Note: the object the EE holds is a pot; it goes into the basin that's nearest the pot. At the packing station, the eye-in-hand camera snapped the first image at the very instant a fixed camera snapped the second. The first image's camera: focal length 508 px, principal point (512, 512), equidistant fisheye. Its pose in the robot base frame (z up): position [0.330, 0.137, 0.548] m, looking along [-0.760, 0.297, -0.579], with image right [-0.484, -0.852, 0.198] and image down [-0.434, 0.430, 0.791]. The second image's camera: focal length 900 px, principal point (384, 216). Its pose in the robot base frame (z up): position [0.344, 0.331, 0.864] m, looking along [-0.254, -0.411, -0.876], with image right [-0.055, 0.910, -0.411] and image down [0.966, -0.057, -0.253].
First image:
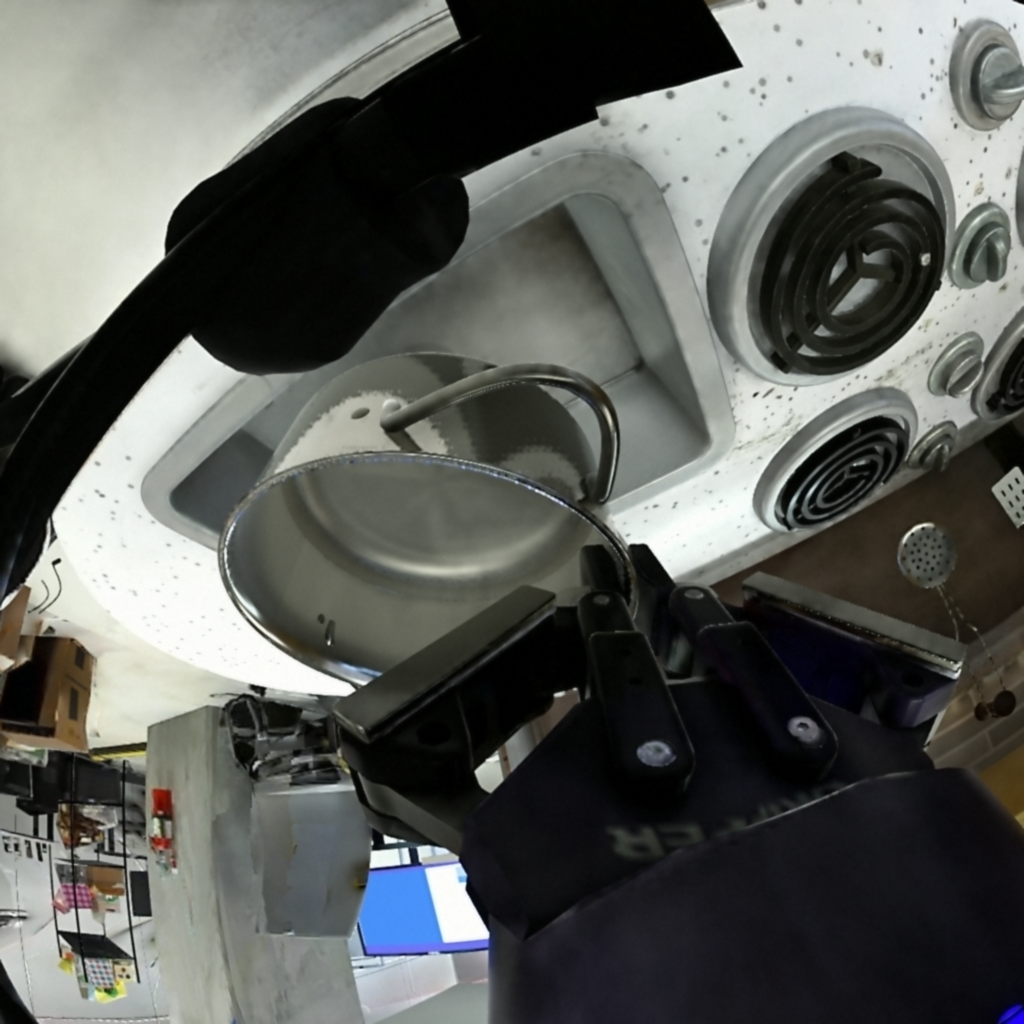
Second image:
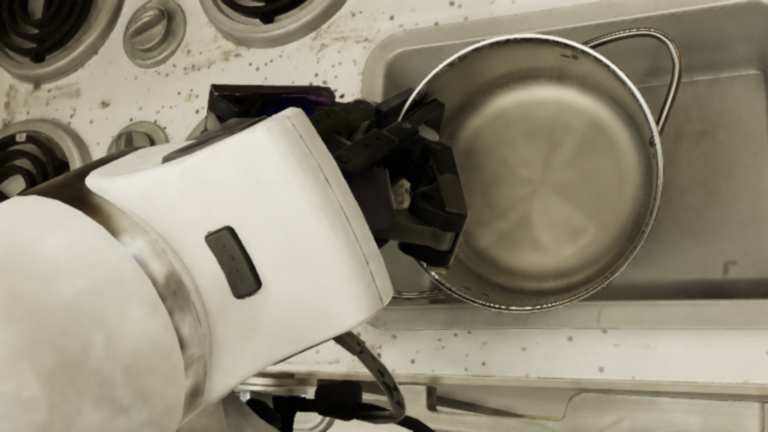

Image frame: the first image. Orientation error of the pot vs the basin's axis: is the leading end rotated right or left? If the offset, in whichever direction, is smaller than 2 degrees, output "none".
right
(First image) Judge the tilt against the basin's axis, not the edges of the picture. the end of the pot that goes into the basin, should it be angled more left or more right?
left
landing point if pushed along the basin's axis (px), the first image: (435, 438)
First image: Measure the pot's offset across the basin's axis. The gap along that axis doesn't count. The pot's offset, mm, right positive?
-3 mm
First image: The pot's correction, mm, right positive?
3 mm
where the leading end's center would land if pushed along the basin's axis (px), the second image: (548, 195)
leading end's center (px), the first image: (440, 478)
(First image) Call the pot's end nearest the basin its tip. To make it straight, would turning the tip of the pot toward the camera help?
Yes
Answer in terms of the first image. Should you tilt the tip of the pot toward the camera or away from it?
toward
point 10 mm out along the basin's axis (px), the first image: (449, 489)
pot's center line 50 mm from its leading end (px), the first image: (426, 586)
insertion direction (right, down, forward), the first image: [-0.20, -0.79, 0.58]
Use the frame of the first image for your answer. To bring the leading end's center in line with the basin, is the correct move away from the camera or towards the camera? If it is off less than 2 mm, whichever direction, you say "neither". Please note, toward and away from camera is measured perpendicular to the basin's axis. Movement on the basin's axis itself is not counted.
away
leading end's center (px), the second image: (538, 184)
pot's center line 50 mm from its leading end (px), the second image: (522, 175)
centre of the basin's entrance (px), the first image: (446, 472)
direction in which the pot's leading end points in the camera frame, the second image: [0.32, 0.05, 0.95]
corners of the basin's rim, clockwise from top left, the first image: (157, 504), (608, 177), (715, 450), (377, 613)
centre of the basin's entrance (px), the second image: (564, 159)
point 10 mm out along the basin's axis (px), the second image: (559, 153)
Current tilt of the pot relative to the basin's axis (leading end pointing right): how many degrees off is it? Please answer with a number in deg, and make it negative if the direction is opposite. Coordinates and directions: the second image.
-5
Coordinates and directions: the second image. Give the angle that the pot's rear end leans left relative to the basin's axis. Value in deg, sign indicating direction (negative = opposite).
-5
